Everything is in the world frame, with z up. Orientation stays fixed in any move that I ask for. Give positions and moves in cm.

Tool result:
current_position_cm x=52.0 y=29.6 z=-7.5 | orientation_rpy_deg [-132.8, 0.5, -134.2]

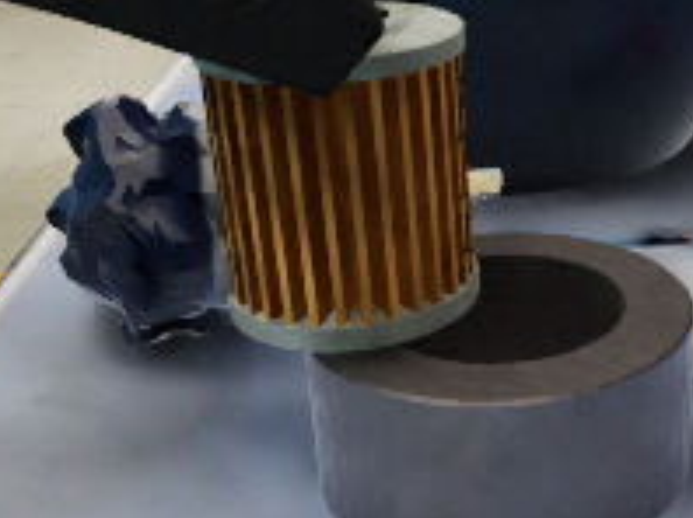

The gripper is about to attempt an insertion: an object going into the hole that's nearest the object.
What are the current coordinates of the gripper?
x=52.0 y=29.6 z=-7.5
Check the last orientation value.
[-132.8, 0.5, -134.2]
